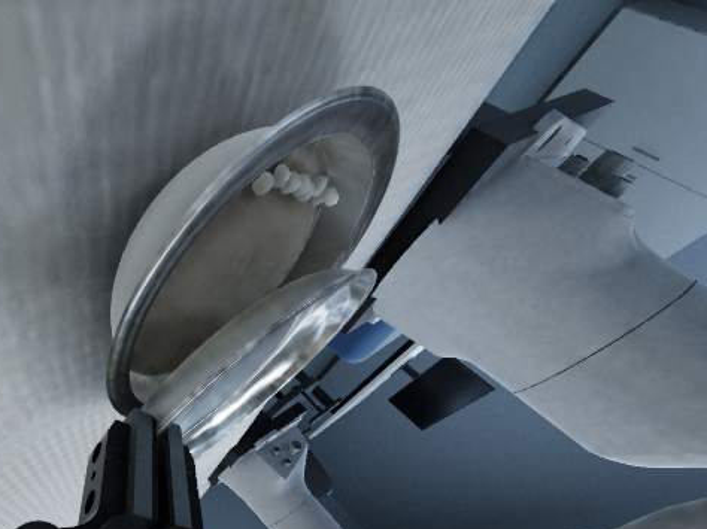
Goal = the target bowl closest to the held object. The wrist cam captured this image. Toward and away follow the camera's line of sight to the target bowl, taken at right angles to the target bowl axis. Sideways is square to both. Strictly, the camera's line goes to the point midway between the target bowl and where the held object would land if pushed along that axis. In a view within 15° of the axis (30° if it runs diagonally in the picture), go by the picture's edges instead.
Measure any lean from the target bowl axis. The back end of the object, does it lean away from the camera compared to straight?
Yes
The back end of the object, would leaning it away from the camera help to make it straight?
No
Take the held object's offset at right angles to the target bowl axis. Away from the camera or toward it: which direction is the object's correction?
Toward the camera.
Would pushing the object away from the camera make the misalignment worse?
Yes
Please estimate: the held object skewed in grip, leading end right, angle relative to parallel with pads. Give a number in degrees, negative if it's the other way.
-43.1
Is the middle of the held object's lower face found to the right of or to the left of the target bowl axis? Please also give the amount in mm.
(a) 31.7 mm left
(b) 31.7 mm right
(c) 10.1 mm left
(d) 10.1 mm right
a
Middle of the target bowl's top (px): (248, 310)
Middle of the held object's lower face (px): (213, 383)
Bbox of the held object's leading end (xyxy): [115, 276, 315, 459]
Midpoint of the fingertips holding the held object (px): (141, 449)
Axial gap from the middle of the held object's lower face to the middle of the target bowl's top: 8.3 mm
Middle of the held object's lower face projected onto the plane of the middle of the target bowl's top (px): (202, 370)
